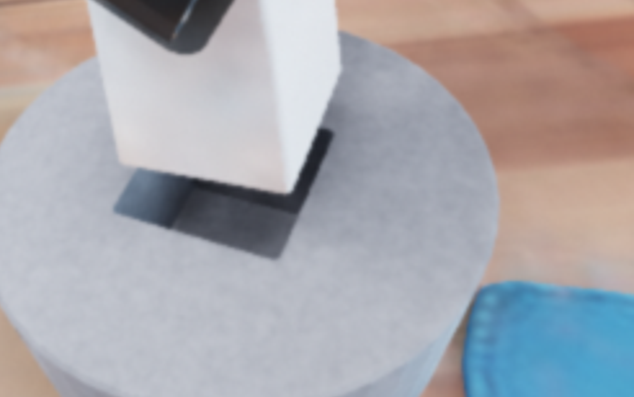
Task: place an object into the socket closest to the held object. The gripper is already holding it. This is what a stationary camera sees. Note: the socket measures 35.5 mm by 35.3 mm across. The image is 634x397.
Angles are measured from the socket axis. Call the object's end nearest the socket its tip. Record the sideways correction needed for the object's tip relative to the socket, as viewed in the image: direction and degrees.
Left, 3.9°

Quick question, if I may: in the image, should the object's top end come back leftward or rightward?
It should come back 3.9° rightward.

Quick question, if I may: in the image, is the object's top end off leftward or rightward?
It is off 3.9° leftward.

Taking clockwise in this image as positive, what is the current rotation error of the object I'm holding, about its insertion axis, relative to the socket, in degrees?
-1.9°

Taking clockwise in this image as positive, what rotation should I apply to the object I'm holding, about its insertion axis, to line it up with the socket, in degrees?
+1.9°

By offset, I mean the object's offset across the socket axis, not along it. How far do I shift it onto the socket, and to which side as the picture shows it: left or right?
2.0 mm to the left

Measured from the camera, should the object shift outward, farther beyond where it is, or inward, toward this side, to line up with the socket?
Inward
